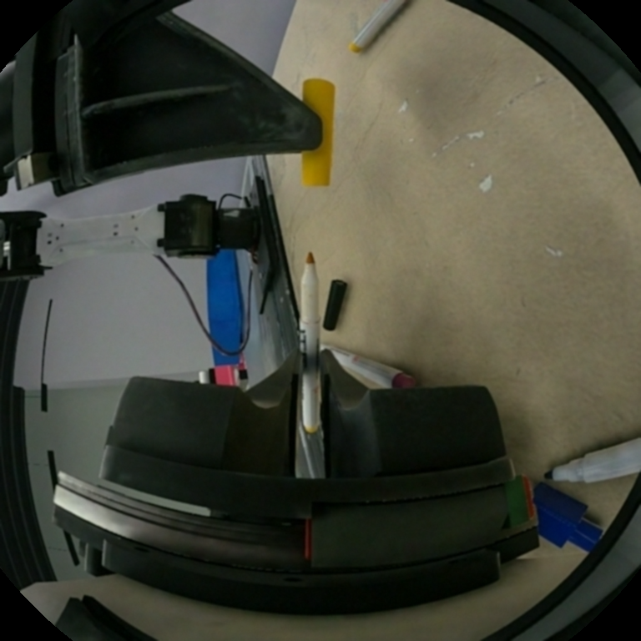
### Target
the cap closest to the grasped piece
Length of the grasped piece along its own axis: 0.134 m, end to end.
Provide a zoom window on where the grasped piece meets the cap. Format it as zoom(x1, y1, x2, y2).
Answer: zoom(220, 160, 420, 360)
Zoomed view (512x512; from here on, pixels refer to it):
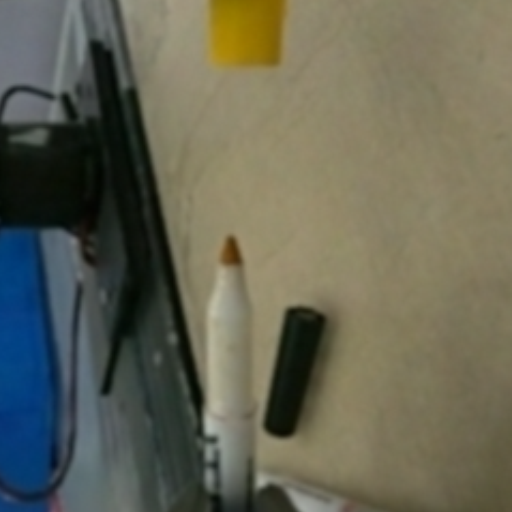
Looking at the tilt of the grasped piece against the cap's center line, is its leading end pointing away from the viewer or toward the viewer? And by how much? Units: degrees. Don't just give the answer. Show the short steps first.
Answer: Leading end at (231, 235)
50 mm back along its center line: (231, 470)
If it were straight, that would be at (229, 484)
The difference has a component of 13.4 px away from the viewer
At about 3.16 px/mm, that's 13.4 / 3.16 = 4.2 mm
Its back end leans asin(4.2 / 50) = 5° that way, so its leading end points toward the viewer
Final answer: Toward, 5 deg
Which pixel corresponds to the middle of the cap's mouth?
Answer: (245, 63)
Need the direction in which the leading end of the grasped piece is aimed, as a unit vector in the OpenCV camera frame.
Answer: [0.02, -0.79, -0.61]
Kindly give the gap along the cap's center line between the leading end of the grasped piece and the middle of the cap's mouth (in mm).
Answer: 27.1 mm
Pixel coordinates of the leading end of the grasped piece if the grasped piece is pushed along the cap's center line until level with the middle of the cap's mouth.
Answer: (233, 64)
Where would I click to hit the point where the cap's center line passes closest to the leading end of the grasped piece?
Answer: (242, 231)
